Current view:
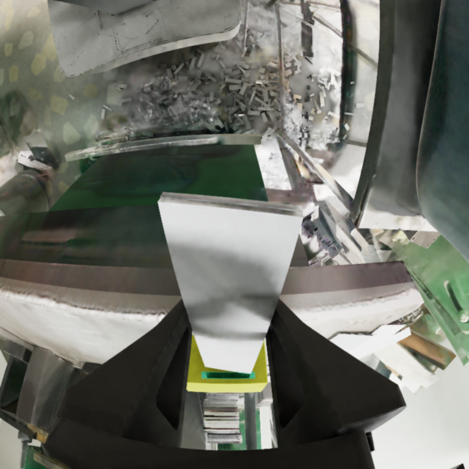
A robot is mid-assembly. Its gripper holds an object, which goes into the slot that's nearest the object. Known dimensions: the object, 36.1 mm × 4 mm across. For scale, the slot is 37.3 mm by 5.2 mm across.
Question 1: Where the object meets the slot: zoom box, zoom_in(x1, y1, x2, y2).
zoom_in(160, 280, 280, 400)
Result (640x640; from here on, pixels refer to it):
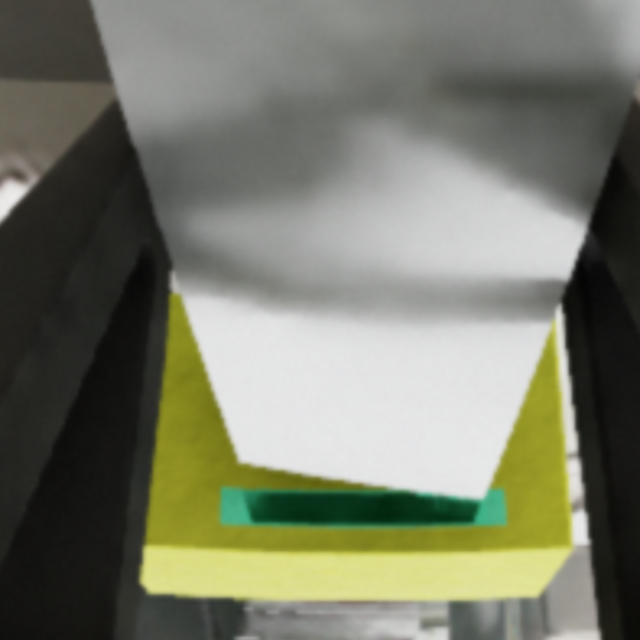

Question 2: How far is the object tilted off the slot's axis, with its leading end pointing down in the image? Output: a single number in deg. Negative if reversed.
-1

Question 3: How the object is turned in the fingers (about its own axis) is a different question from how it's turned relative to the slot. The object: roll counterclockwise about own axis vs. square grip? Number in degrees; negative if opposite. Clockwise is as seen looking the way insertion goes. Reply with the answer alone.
-9

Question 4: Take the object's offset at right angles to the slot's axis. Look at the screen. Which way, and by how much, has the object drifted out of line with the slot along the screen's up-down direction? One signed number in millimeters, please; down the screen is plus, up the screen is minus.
-4 mm

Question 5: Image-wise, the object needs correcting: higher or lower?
Lower

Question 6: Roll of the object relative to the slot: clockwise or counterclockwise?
clockwise

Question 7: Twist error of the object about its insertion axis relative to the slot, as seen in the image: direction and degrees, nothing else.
clockwise 9°

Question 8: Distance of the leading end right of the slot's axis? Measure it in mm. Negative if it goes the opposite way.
0

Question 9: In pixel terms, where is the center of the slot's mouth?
(362, 509)

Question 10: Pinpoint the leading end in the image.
(362, 470)

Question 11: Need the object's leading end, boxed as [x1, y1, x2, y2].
[238, 437, 486, 499]

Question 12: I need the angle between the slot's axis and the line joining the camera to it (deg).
14

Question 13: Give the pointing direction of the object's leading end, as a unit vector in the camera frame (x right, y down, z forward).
[-0.02, 0.73, 0.68]

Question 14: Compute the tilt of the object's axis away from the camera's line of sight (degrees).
14

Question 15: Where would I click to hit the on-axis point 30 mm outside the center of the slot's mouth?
(362, 457)

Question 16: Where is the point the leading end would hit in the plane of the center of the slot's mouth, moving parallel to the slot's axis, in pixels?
(362, 485)

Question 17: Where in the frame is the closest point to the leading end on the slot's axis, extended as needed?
(362, 495)
